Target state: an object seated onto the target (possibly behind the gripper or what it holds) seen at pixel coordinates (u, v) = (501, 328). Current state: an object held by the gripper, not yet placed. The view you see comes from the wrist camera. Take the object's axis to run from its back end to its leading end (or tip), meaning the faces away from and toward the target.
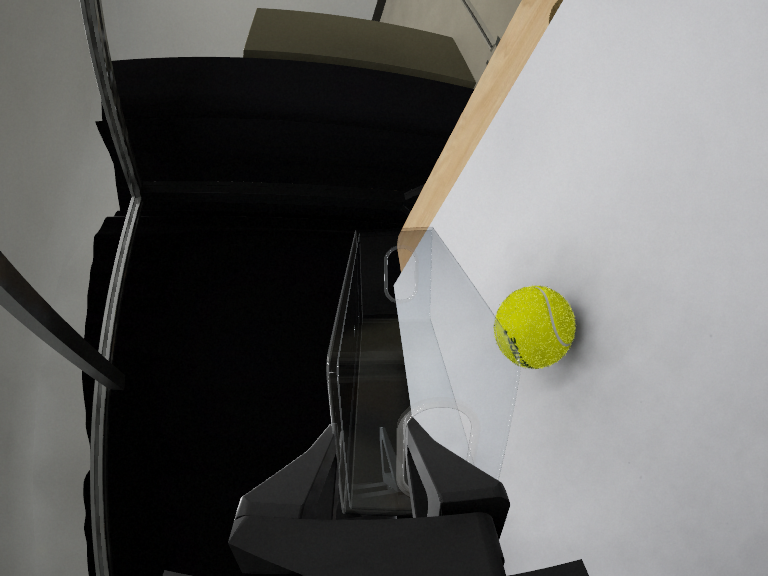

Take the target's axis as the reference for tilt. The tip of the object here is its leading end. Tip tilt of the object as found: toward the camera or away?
As found, the tip is tilted 16° toward the camera.
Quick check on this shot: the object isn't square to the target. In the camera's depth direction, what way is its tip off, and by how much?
Toward the camera, 16°
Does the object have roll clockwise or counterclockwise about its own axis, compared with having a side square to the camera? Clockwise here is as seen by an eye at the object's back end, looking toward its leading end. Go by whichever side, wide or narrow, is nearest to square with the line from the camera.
Clockwise
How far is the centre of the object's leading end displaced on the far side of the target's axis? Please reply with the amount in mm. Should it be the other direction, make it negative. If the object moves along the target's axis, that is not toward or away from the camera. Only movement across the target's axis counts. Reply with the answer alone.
-4.2
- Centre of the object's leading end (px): (454, 328)
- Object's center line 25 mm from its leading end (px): (419, 329)
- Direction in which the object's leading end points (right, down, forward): [1.00, -0.02, 0.02]
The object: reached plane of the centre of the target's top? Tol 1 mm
No
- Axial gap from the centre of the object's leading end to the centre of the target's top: 42.2 mm
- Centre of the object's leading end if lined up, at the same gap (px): (452, 329)
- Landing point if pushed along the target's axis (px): (504, 327)
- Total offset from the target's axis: 4.3 mm
